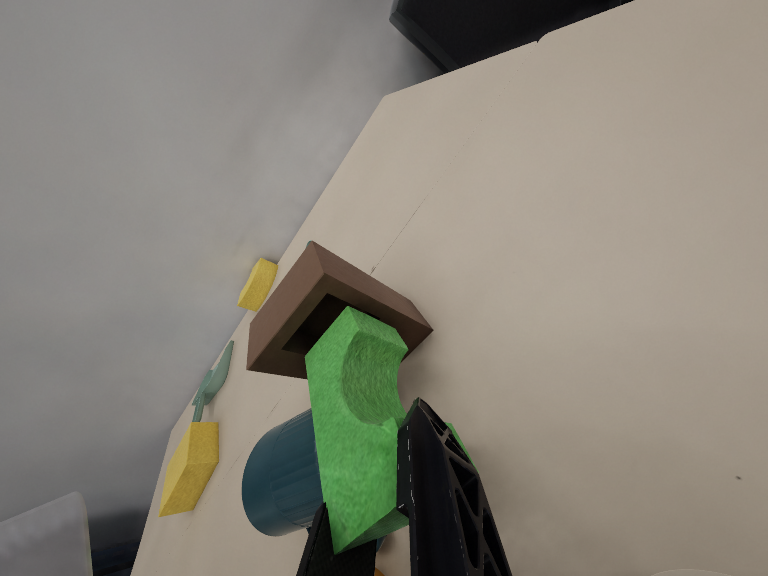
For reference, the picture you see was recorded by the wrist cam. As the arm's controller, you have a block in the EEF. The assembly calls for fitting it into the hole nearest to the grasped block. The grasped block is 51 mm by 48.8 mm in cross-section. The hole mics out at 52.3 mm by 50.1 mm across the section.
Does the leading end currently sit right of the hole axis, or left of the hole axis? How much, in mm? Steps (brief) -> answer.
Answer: Leading end at [352, 340], hole at [334, 332]
Gap along the axis ≈ 3.8 mm
Pushed straight in, it lands at [351, 337]
Its miss has a component of 14.6 px right
Scale that way ≈ 1.4 px/mm
Offset = 14.6 / 1.4 = 10.4 mm
Answer: Right, 10.4 mm

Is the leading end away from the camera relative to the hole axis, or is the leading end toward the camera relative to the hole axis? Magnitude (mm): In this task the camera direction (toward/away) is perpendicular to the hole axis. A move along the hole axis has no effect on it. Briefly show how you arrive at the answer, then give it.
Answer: Leading end at [352, 340], hole at [334, 332]
Gap along the axis ≈ 3.8 mm
Pushed straight in, it lands at [351, 337]
Its miss has a component of 10.2 px away from the camera
Scale that way ≈ 0.91 px/mm
Offset = 10.2 / 0.91 = 11.2 mm
Answer: Away, 11.2 mm

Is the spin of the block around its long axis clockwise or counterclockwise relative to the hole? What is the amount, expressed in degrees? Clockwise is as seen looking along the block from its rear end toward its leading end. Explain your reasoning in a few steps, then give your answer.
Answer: Across its leading end, its midline runs from [332, 363] to [373, 316]
Matched to the hole, that would run from [332, 363] to [373, 316]
So it's rolled about 0°
Answer: 0°
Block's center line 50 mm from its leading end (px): [374, 402]
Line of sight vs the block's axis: 49°
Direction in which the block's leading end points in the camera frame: [-0.36, -0.54, 0.76]
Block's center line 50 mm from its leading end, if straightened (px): [376, 403]
